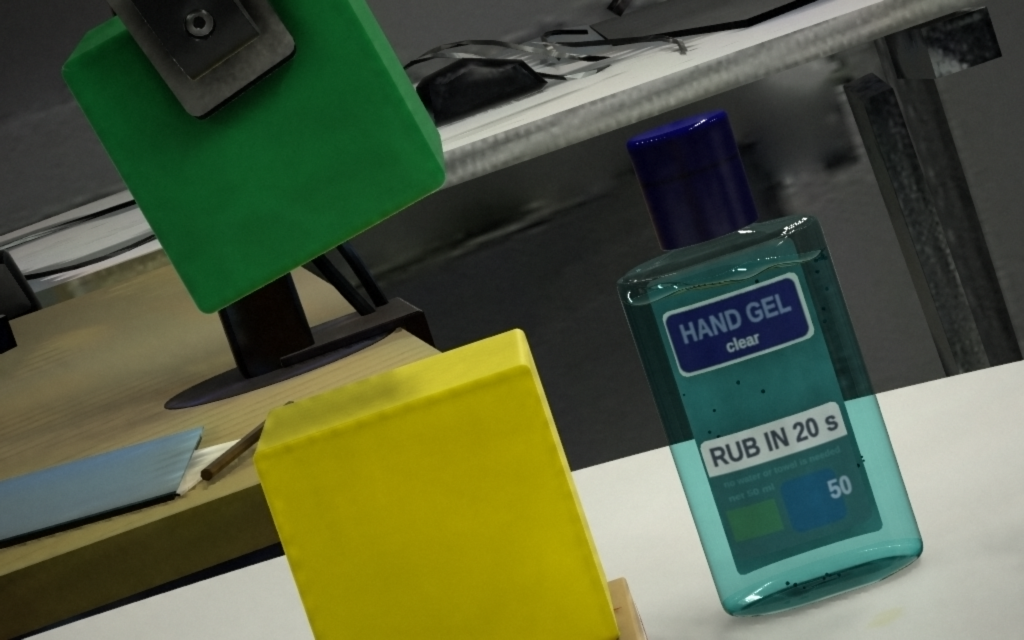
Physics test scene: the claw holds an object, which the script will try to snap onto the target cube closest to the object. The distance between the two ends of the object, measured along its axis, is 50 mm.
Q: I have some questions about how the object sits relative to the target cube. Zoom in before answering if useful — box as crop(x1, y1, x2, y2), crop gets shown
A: crop(100, 10, 650, 560)
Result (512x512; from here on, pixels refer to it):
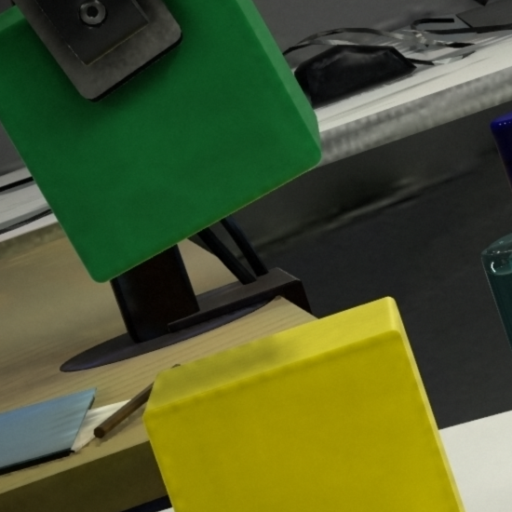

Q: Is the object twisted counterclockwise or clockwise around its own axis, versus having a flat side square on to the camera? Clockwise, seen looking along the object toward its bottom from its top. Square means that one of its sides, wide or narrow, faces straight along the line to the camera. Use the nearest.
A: Clockwise

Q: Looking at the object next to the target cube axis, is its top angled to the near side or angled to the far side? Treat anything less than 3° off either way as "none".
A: Near side

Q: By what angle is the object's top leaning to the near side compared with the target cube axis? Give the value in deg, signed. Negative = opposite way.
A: 4

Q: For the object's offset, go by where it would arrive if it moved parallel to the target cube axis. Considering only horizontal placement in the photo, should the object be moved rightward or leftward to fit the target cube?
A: It should be moved rightward.

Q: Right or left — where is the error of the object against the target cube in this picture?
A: Left

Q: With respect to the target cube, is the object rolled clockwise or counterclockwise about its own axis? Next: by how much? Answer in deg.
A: 1° clockwise

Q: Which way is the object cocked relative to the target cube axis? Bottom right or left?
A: Right

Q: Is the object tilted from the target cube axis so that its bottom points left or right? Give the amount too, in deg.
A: 11° right

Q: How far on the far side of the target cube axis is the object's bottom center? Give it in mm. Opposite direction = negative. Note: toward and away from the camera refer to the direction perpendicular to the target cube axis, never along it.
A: 16.9
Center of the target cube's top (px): (271, 351)
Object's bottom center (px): (213, 203)
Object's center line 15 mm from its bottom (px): (174, 136)
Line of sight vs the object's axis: 82°
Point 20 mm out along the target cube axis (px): (237, 251)
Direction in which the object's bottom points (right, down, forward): [0.48, 0.85, 0.19]
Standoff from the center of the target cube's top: 28.6 mm
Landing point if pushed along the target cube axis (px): (260, 342)
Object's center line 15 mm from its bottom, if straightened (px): (188, 130)
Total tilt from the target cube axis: 11°
